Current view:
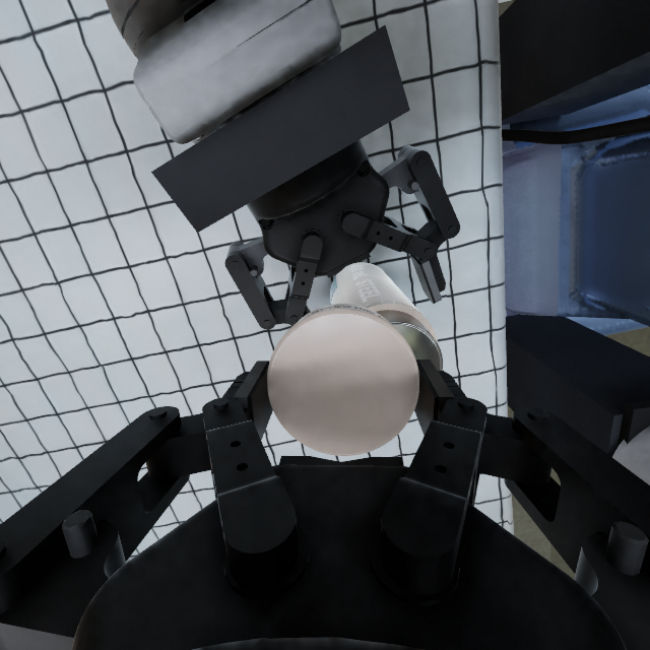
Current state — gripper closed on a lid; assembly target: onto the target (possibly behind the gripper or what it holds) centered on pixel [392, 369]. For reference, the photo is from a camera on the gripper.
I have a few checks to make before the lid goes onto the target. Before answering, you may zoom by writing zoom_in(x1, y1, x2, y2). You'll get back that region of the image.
zoom_in(200, 250, 520, 570)
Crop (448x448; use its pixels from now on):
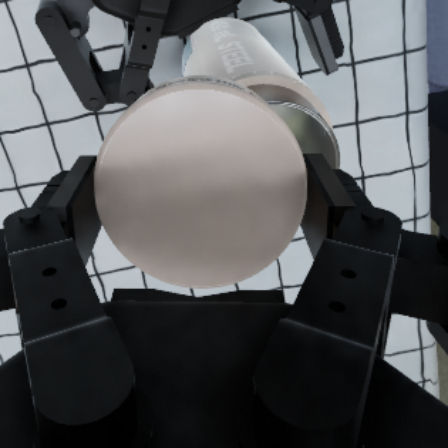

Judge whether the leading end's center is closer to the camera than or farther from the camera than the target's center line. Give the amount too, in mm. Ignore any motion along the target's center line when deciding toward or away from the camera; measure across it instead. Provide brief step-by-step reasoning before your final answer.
Leading end at (199, 165), target at (269, 167)
Gap along the axis ≈ 15.7 mm
Pushed straight on, it lands at (197, 146)
Its miss has a component of 38.3 px closer to the camera
Scale that way ≈ 2.35 px/mm
Offset = 38.3 / 2.35 = 16.3 mm
So: closer, 16.3 mm

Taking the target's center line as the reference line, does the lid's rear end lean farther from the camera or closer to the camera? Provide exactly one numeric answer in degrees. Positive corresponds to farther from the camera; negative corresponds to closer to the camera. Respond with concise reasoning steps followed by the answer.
If it were straight, the lid would be seen about 27° from end-on
It's seen about 15° from end-on
Its rear end leans 27 - 15 = 12° closer to the camera, so its leading end points farther from the camera
So: -12
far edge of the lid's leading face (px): (223, 248)
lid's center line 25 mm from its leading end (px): (199, 187)
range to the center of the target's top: 18.7 cm
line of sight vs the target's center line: 30 deg
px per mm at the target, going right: 2.6
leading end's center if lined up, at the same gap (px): (277, 188)
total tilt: 12 deg
